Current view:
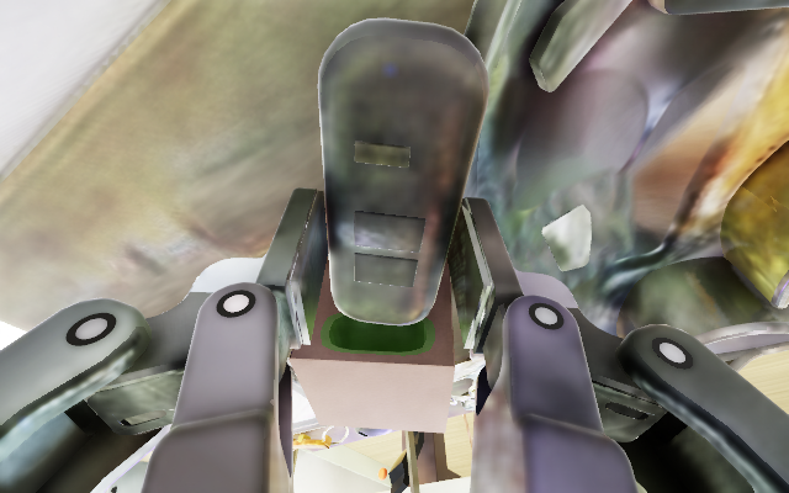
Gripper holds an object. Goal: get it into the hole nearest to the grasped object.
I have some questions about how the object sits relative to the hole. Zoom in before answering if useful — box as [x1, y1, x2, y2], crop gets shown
[230, 0, 680, 450]
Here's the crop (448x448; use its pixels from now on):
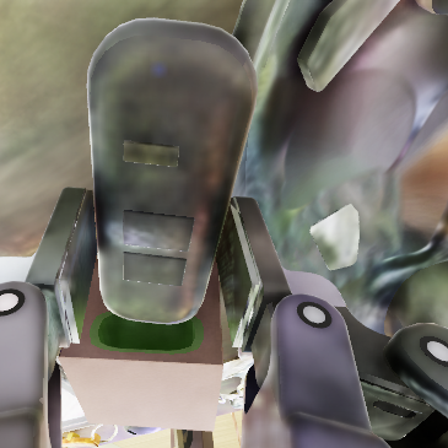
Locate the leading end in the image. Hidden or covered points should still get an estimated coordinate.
(150, 313)
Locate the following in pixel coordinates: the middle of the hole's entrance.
(146, 331)
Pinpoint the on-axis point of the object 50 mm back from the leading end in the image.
(160, 206)
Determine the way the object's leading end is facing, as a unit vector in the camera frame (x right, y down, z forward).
[-0.08, 0.72, 0.69]
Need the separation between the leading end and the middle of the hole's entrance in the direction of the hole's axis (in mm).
8.6 mm
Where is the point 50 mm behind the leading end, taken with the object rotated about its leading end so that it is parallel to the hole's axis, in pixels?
(138, 203)
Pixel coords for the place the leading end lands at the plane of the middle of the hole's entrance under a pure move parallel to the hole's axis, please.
(151, 327)
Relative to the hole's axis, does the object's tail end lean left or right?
Right
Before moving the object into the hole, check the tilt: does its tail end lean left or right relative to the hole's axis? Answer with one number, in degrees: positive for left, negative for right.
-7
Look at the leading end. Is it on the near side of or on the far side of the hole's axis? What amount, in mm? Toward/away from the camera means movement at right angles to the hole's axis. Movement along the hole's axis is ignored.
Far side, 1.8 mm
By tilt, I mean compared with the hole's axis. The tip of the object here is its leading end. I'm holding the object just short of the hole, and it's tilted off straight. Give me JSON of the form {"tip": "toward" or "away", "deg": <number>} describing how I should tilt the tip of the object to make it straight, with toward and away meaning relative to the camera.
{"tip": "toward", "deg": 2}
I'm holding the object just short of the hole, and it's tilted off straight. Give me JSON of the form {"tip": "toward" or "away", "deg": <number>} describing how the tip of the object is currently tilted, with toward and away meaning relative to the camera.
{"tip": "away", "deg": 2}
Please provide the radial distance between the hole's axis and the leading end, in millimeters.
2.8 mm
